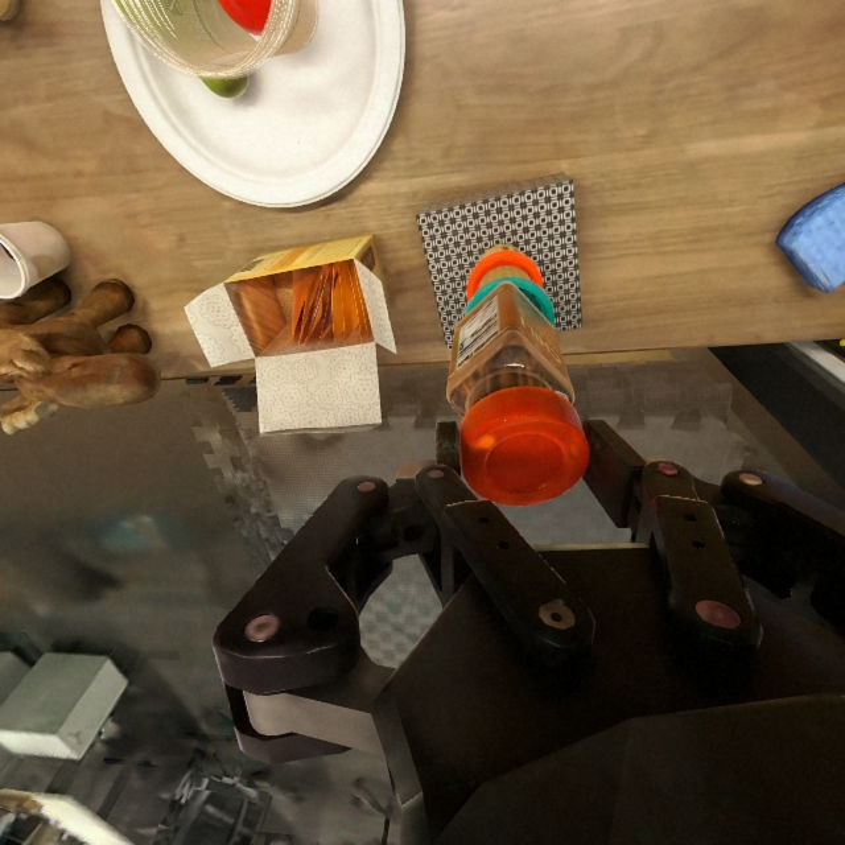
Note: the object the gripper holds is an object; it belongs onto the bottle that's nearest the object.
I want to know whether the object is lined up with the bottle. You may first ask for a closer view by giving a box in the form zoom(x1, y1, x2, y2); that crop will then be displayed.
zoom(390, 290, 620, 520)
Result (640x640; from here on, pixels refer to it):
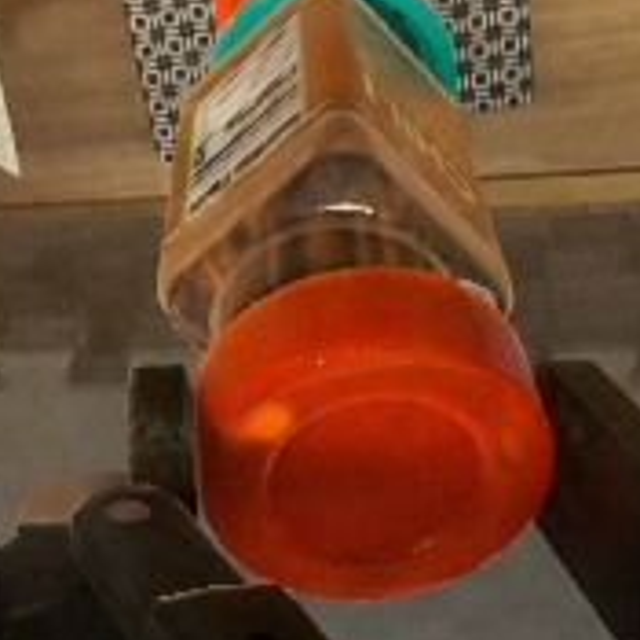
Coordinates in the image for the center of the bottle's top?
[339, 383]
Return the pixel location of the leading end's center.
[356, 404]
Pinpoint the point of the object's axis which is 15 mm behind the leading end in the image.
[375, 485]
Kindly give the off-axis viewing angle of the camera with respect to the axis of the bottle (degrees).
33.9°
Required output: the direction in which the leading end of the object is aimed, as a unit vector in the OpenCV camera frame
[0.00, -0.64, 0.77]
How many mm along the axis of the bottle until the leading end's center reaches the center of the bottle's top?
12.2 mm
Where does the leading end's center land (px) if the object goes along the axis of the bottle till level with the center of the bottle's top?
[350, 354]
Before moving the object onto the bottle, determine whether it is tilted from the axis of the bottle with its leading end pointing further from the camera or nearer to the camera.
Nearer
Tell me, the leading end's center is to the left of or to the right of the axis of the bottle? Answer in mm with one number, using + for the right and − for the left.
2.0
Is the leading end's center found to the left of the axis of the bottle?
No
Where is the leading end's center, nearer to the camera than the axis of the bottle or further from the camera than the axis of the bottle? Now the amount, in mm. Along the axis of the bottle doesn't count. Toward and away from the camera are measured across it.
Nearer, 4.7 mm
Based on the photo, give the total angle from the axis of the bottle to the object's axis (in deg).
8.7°
